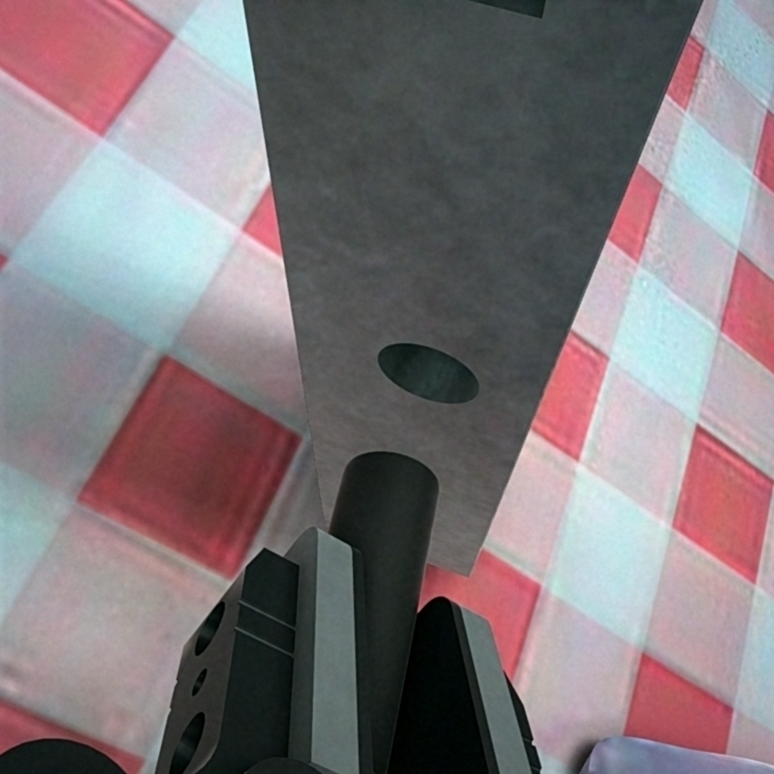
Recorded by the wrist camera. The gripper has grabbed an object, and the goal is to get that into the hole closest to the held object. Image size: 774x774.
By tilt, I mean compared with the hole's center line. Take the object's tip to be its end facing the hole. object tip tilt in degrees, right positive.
-7

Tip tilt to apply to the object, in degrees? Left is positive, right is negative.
-7°

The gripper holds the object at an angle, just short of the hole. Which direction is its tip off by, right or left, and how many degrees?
Left, 7 degrees

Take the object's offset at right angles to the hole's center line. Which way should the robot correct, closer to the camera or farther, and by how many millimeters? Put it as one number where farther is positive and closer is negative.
-10.3 mm

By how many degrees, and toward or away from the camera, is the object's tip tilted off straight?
16 degrees, away from the camera.

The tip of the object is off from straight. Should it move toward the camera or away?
toward

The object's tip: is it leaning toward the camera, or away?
away
